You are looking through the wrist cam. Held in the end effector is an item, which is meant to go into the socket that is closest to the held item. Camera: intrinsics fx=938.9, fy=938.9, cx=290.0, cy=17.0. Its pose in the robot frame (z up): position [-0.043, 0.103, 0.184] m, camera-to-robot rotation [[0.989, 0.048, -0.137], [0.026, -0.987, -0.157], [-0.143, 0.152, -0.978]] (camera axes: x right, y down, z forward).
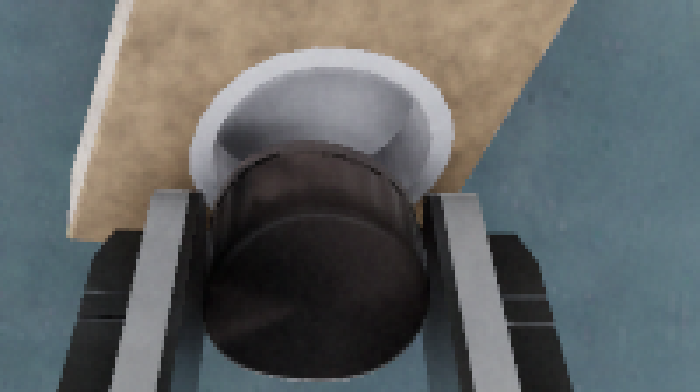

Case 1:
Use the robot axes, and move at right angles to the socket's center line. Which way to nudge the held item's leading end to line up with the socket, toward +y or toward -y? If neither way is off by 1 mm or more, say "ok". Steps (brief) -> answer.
Move to the right ≈ 3.6 mm, along [0.96, 0.21, -0.18]
Move further from the camera ≈ -10.3 mm, along [0.10, -0.86, -0.51]
y: 3.6 × 0.21 + -10.3 × -0.86 = 9.6 mm
Answer: +y
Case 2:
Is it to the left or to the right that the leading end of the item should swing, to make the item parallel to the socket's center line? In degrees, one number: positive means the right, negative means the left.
-5
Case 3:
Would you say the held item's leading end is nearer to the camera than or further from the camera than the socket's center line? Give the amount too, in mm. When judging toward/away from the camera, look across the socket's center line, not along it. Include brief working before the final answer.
Leading end at x=310, y=229, socket at x=320, y=153
Gap along the axis ≈ 4.9 mm
Pushed straight in, it lands at x=306, y=203
Its miss has a component of 47.0 px further from the camera
Scale that way ≈ 4.57 px/mm
Offset = 47.0 / 4.57 = 10.3 mm
Answer: 10.3 mm further
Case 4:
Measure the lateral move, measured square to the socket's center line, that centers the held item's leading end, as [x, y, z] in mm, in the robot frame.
[2.4, 9.6, 4.6]
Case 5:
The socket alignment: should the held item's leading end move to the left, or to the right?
right
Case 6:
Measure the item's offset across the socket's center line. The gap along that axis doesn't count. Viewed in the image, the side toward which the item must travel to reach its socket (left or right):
Right
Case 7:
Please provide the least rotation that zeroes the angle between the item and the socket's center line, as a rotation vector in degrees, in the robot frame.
[14, 7, 0]
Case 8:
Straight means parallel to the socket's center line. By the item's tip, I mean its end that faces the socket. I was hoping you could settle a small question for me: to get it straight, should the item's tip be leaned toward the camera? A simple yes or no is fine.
Yes
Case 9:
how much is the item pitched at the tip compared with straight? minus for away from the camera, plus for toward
-15°
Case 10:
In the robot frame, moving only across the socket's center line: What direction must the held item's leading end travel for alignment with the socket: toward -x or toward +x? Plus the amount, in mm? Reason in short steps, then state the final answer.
Move to the right ≈ 3.6 mm, along [0.96, 0.21, -0.18]
Move further from the camera ≈ -10.3 mm, along [0.10, -0.86, -0.51]
x: 3.6 × 0.96 + -10.3 × 0.1 = 2.4 mm
Answer: 2.4 mm +x
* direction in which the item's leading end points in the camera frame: [0.00, -0.39, 0.92]
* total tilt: 16°
